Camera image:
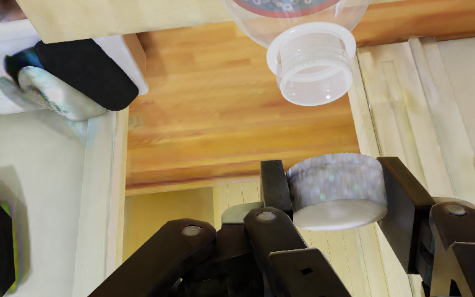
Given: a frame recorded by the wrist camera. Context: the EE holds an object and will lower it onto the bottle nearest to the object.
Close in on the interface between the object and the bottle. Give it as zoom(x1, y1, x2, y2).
zoom(180, 20, 450, 290)
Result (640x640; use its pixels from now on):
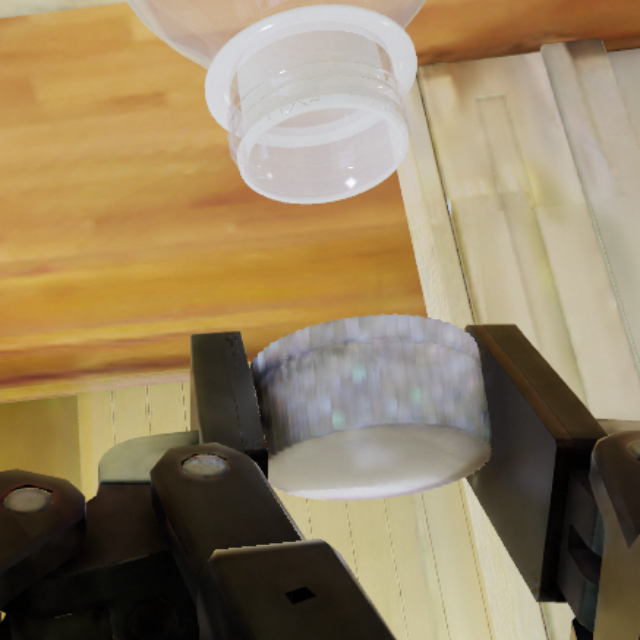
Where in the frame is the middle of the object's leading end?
(361, 363)
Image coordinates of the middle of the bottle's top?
(323, 156)
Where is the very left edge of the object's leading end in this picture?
(248, 377)
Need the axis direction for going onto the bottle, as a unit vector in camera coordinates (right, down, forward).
[-0.06, -0.87, 0.49]
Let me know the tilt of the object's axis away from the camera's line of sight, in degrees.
66
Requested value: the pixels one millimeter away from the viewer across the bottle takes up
4.0
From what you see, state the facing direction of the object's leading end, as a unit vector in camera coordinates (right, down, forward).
[-0.04, -0.89, 0.46]
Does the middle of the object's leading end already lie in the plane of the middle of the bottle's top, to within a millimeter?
No
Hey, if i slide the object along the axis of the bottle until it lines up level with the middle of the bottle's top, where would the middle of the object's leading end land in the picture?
(327, 161)
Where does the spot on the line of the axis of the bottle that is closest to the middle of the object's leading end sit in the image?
(357, 358)
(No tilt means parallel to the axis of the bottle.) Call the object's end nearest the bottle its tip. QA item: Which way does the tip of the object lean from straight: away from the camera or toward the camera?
The tip leans 2° toward the camera.
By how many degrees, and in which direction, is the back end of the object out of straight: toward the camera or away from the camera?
2°, away from the camera
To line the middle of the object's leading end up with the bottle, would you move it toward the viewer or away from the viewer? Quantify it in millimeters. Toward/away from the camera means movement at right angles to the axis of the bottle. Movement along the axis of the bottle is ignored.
2 mm toward
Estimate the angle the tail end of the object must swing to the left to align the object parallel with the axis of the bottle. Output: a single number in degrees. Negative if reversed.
-2
